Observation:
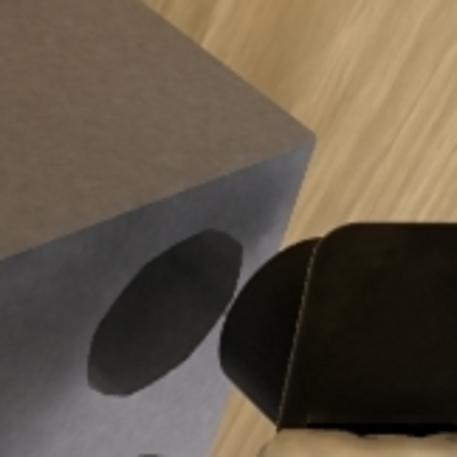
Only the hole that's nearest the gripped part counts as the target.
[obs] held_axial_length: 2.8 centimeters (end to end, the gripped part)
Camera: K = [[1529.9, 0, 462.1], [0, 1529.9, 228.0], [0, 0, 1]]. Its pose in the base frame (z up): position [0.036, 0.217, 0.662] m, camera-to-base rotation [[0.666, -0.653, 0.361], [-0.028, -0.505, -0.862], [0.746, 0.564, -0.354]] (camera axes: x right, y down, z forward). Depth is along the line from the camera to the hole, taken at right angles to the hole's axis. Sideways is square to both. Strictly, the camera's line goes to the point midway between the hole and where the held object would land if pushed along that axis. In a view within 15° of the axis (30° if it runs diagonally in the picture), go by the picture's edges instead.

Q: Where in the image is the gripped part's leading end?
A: (287, 312)
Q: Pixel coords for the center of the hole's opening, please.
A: (167, 314)
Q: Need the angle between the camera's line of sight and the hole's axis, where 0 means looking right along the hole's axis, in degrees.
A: 62.8
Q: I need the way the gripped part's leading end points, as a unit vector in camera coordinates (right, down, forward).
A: [-0.70, -0.49, 0.52]
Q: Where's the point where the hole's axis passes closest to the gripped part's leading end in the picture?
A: (238, 375)
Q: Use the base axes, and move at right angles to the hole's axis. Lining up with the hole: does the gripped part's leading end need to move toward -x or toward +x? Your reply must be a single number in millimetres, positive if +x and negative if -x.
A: -6.8
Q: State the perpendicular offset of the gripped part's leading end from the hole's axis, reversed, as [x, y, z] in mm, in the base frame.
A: [-6.8, -2.5, 0.0]
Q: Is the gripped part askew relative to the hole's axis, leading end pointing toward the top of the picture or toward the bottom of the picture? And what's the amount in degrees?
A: 0.4° down
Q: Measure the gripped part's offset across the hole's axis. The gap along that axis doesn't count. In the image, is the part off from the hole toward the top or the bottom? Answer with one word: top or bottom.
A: top
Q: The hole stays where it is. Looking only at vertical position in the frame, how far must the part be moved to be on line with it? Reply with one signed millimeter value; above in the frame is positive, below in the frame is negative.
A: -7.2 mm
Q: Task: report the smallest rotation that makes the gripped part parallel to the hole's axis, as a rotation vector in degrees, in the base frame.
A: [10, 2, 0]
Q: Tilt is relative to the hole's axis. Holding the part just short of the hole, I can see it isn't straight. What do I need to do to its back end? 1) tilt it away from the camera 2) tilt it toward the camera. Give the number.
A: 1
